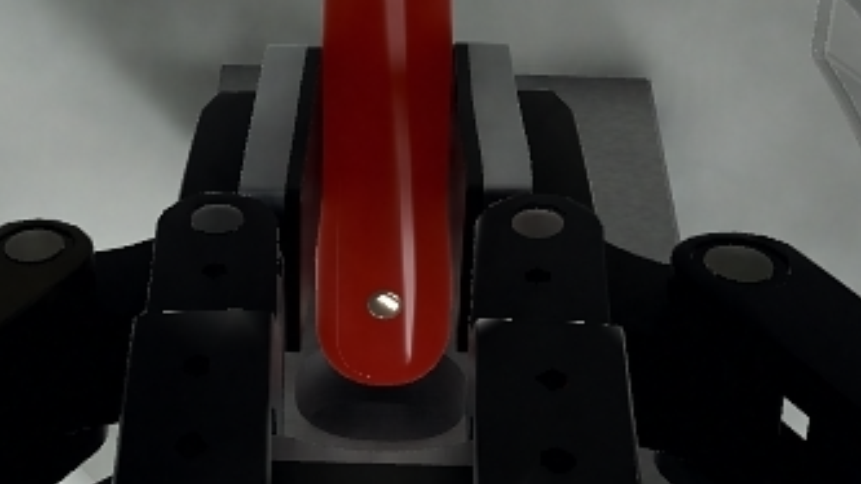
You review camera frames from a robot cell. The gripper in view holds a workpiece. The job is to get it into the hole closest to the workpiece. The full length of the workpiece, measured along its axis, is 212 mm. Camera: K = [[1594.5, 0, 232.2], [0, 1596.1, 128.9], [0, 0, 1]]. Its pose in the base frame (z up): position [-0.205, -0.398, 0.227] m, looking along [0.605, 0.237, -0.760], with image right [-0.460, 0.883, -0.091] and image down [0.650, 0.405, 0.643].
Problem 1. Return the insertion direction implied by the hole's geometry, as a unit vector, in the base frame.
[0.88, 0.48, 0.00]
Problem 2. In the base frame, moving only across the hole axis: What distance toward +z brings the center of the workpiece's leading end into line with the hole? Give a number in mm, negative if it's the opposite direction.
0.5
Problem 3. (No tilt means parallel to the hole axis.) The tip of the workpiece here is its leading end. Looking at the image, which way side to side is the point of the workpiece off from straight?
Right
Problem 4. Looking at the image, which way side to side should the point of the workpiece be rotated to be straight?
Left
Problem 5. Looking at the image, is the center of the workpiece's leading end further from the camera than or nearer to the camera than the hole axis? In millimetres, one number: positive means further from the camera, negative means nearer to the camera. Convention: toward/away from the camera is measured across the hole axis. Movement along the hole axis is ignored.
0.5
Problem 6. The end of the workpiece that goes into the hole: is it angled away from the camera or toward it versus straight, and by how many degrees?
Toward the camera, 10°
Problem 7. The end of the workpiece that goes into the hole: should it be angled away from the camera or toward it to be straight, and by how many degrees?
Away from the camera, 10°
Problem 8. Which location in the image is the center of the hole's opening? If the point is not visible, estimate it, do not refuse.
(380, 389)
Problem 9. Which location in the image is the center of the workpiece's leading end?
(382, 375)
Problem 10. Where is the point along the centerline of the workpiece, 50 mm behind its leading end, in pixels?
(387, 55)
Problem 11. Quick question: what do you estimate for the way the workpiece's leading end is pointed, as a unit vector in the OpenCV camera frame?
[0.03, 0.86, 0.50]
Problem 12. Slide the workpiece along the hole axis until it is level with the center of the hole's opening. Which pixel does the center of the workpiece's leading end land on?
(381, 387)
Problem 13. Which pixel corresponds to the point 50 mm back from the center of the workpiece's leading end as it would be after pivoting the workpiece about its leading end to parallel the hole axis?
(398, 95)
